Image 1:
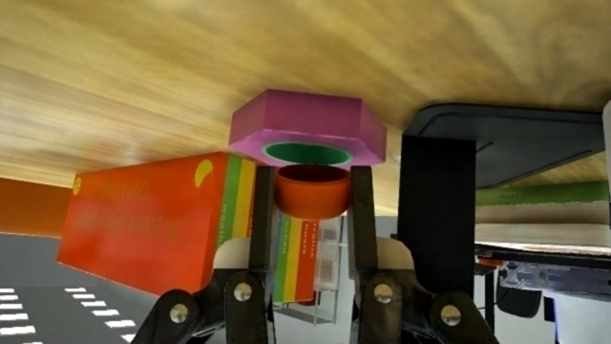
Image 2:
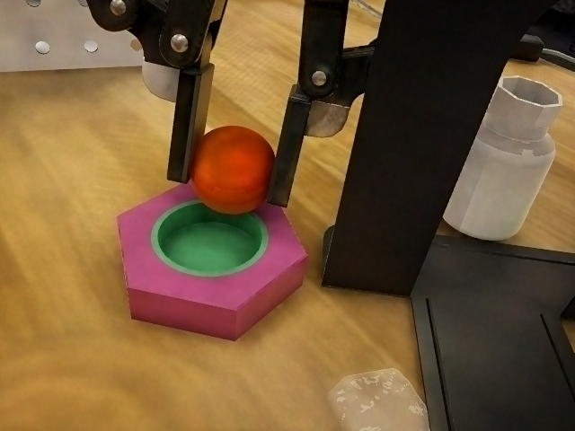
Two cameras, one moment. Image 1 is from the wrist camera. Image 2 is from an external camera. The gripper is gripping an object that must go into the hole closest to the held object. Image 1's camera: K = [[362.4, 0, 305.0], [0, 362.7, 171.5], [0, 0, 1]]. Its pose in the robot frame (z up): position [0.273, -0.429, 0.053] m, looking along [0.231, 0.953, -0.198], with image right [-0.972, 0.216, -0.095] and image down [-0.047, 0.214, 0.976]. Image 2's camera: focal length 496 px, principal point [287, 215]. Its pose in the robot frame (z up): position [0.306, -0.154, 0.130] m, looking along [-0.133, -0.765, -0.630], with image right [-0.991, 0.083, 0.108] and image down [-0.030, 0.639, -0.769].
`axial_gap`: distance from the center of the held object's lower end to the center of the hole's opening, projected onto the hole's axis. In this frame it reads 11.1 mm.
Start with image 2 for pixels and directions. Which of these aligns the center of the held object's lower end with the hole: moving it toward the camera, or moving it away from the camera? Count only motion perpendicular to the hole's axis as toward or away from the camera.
Toward
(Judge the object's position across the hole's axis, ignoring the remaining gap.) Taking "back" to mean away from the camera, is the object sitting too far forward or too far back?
too far back
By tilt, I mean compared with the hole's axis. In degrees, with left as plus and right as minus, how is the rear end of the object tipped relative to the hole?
+2°
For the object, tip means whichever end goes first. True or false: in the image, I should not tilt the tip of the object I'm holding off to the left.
False
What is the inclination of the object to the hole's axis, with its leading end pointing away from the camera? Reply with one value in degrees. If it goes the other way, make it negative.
+26
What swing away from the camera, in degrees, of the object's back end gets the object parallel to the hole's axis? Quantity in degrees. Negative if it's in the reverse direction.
+26
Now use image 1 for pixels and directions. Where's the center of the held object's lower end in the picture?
[312, 172]
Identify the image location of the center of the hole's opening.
[307, 155]
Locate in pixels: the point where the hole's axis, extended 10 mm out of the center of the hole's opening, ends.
[304, 178]
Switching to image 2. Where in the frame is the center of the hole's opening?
[210, 234]
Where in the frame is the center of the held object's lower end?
[233, 177]
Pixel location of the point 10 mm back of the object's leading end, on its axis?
[233, 163]
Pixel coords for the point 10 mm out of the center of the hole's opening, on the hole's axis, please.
[211, 211]
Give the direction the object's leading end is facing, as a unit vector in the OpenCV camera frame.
[-0.09, 0.41, 0.91]
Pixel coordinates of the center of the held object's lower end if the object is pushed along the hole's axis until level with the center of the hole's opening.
[232, 201]
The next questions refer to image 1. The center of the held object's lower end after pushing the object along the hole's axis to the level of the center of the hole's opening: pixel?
[315, 143]
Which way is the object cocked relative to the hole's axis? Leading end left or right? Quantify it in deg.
3 degrees left
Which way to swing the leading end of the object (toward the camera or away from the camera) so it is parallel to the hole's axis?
Away
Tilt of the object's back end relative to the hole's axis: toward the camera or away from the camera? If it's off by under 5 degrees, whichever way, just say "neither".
Away
